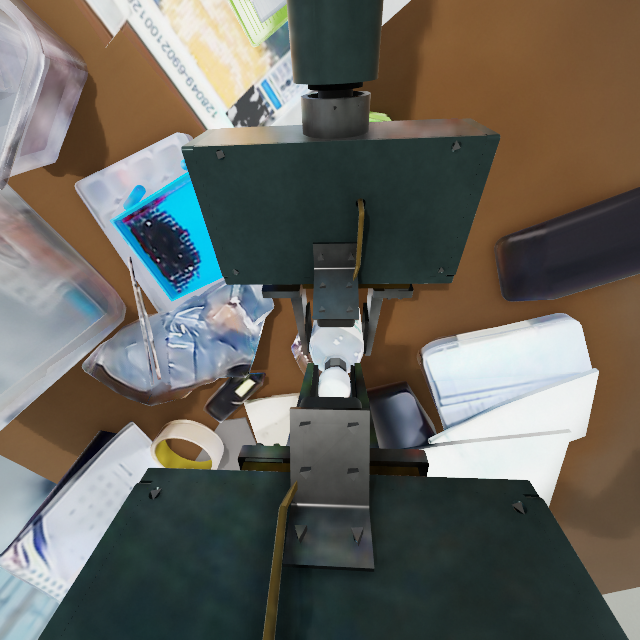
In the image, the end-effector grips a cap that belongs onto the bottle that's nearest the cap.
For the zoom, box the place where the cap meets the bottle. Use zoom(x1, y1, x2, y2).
zoom(280, 310, 380, 410)
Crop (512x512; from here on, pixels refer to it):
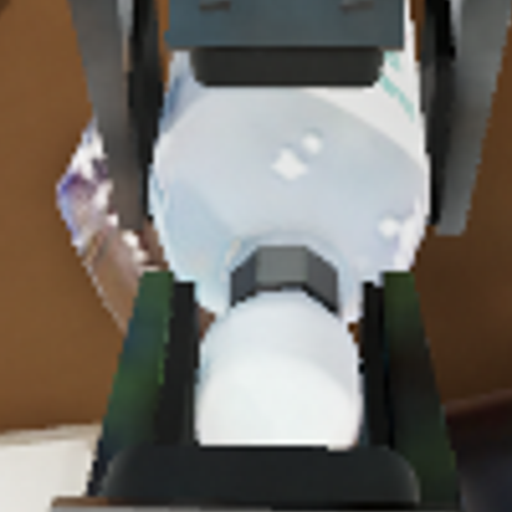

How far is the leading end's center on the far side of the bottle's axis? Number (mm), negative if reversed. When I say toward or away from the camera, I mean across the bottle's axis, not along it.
-3

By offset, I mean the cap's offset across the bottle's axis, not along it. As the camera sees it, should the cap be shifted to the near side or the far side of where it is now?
the far side

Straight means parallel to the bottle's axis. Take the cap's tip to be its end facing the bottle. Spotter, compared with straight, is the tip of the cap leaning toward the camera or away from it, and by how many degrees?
Away from the camera, 8°

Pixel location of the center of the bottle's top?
(284, 329)

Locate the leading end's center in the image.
(278, 366)

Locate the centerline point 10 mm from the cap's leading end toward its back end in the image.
(277, 409)

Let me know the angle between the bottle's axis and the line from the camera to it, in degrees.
39 deg

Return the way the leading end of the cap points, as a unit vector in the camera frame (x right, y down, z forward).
[0.07, -0.35, 0.94]

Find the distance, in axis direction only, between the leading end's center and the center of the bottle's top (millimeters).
12 mm

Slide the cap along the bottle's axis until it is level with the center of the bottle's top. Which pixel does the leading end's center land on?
(280, 312)

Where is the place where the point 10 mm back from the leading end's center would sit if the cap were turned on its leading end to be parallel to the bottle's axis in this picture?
(277, 417)
